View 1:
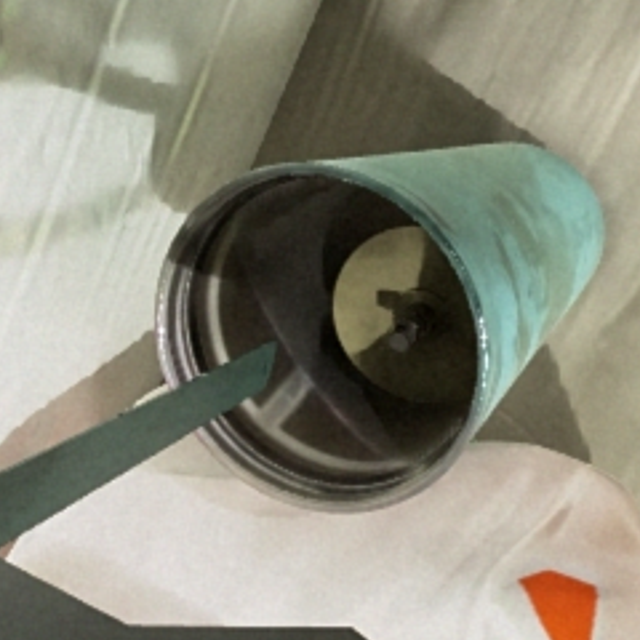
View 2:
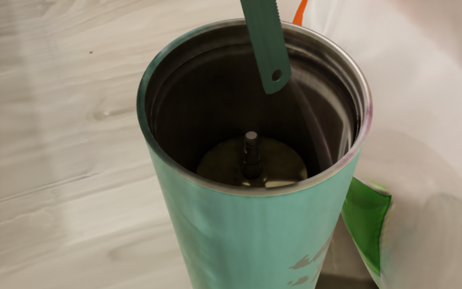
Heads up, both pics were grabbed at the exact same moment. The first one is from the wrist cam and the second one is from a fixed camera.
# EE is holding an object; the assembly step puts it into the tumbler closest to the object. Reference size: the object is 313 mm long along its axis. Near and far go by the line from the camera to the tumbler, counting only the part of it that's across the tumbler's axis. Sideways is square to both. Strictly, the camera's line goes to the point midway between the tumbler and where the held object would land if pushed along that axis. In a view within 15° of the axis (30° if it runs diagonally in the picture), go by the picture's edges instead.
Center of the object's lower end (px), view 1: [272, 359]
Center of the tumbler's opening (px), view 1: [308, 340]
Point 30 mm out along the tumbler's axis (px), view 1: [258, 369]
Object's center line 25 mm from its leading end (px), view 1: [247, 373]
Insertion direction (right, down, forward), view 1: [0.55, -0.13, 0.82]
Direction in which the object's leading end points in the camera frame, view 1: [0.39, 0.00, 0.92]
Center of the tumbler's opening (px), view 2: [254, 94]
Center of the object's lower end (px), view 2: [278, 90]
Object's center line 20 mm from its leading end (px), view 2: [268, 51]
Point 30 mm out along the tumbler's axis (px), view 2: [257, 37]
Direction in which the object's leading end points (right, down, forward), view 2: [0.23, 0.64, 0.74]
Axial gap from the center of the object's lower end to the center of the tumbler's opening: 4.9 mm
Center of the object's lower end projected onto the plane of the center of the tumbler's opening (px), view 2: [277, 98]
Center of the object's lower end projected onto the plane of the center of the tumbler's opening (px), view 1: [280, 355]
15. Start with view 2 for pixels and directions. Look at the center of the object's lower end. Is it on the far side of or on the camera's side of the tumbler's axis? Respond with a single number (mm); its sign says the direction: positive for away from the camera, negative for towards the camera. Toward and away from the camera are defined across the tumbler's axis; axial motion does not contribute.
-1.6
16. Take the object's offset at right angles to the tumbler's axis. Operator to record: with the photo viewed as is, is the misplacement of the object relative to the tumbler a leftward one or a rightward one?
Rightward
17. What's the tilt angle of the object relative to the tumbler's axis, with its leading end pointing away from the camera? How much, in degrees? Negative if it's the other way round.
-1
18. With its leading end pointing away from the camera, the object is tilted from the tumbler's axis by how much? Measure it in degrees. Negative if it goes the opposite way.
-1
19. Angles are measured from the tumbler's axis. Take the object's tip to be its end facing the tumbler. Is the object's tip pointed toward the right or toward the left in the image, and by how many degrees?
Toward the right, 13°
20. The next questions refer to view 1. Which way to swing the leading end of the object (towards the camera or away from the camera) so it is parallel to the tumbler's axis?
Towards
